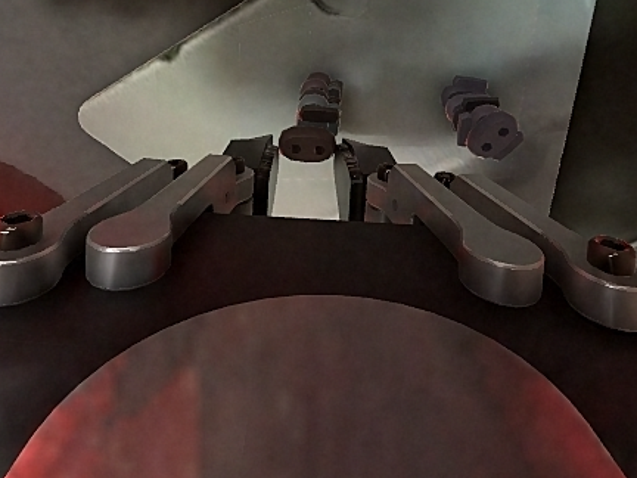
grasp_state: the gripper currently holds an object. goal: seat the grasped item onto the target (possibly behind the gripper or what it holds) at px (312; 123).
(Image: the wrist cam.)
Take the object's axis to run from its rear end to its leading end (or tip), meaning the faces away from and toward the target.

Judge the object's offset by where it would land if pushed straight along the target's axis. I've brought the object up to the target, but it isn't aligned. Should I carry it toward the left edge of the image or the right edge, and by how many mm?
The right edge, 1.9 mm

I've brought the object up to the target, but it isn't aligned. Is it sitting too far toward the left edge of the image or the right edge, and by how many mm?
The left edge, 1.9 mm
